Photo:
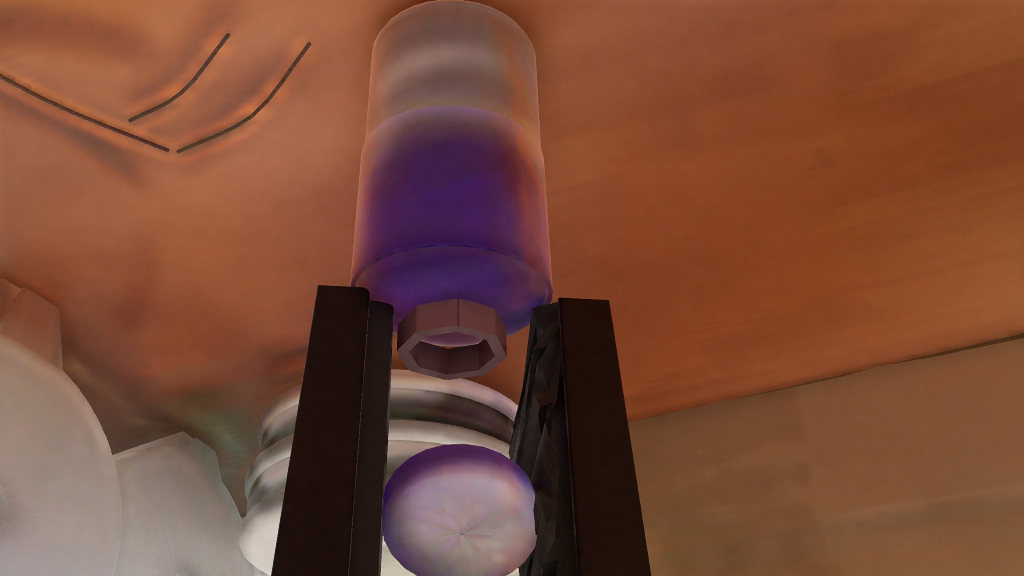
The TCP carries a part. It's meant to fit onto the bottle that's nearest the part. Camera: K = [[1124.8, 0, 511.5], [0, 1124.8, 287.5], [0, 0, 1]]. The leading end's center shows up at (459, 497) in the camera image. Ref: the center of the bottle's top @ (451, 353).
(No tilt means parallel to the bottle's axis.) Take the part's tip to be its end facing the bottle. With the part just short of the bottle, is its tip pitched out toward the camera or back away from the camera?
Back away from the camera

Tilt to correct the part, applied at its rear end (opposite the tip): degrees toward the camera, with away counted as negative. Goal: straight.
-32°

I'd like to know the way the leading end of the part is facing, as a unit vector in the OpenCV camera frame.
[-0.07, -0.41, 0.91]

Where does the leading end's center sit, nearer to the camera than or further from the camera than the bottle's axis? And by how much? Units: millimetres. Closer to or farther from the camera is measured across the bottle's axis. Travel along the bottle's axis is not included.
3.4 mm further

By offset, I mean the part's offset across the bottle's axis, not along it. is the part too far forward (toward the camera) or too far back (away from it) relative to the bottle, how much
too far back, 3.4 mm

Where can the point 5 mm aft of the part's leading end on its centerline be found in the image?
(460, 522)

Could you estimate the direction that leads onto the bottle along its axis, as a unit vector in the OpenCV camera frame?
[-0.03, -0.84, 0.55]

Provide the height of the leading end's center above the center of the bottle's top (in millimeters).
17.5

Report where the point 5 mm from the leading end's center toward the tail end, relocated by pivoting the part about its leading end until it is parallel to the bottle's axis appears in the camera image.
(459, 537)

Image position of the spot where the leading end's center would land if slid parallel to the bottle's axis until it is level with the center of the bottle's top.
(459, 367)

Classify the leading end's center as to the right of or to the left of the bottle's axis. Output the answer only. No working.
Right

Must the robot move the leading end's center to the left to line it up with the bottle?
Yes
